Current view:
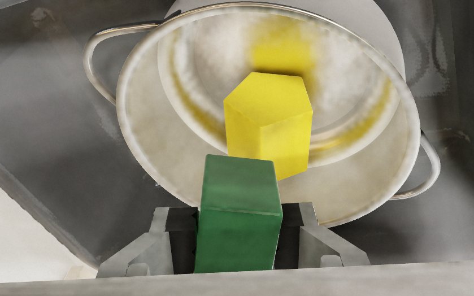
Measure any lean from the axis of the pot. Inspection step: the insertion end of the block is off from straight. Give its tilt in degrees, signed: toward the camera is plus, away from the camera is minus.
-23°

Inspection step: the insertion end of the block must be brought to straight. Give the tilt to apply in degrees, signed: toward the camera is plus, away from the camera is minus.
23°

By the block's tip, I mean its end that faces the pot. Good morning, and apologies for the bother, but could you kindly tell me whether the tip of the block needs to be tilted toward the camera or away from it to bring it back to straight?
Toward

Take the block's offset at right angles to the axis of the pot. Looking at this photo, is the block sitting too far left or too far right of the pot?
It's sitting too far left.

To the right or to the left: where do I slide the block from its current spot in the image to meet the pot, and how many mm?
To the right, 5.9 mm

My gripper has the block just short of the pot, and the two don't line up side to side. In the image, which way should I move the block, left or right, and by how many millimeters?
Right, 5.9 mm

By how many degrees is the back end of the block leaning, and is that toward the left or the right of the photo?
8°, toward the right.

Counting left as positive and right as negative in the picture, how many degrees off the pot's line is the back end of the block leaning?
-8°

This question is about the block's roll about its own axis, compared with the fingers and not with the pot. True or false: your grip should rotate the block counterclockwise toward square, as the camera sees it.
True

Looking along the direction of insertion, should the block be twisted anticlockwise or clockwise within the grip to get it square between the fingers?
anticlockwise

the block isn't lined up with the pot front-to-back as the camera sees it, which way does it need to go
forward, toward the camera
